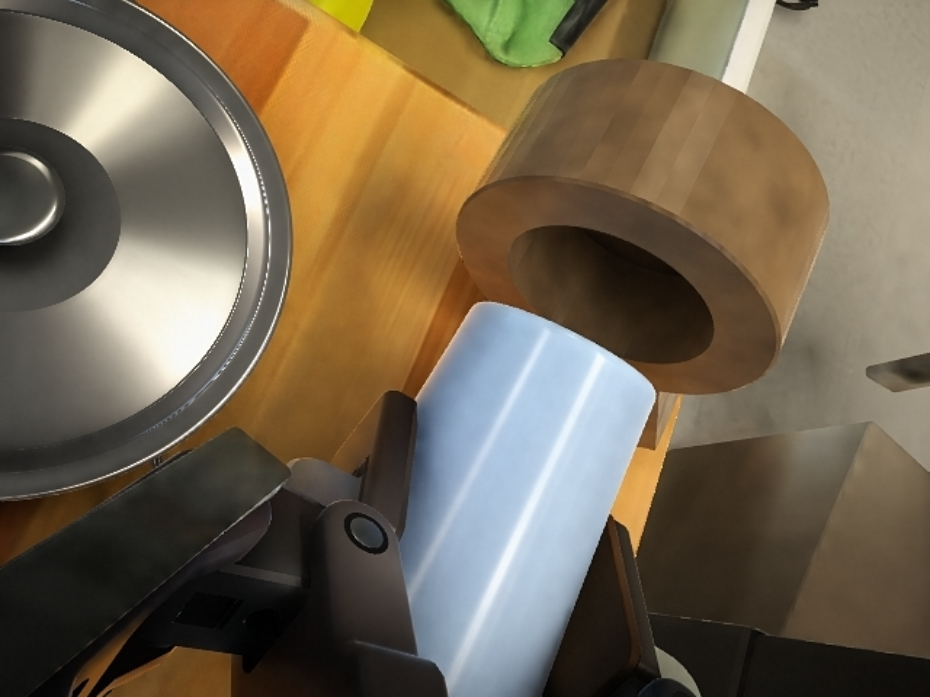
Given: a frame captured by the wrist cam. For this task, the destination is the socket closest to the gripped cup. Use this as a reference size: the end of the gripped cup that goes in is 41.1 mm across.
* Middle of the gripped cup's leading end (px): [564, 347]
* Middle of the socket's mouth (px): [606, 299]
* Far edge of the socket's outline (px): [583, 343]
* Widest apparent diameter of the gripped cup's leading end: 204 px
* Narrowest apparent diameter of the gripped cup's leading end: 36 px
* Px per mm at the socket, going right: 5.1
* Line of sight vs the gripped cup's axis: 80°
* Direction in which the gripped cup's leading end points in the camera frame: [0.46, -0.88, 0.12]
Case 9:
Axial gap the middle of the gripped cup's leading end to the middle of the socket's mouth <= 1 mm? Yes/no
No
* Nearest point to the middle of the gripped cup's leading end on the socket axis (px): [575, 361]
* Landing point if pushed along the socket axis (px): [596, 285]
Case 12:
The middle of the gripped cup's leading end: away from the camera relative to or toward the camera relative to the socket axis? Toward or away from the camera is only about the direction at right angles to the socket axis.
Toward
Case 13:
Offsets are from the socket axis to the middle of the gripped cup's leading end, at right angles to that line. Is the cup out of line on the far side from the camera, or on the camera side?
On the camera side, 3 mm.
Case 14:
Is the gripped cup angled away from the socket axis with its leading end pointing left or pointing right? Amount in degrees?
0°
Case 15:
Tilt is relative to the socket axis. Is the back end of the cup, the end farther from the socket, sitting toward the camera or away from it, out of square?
Away from it
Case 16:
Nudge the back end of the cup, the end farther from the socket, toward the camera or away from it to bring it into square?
Toward the camera
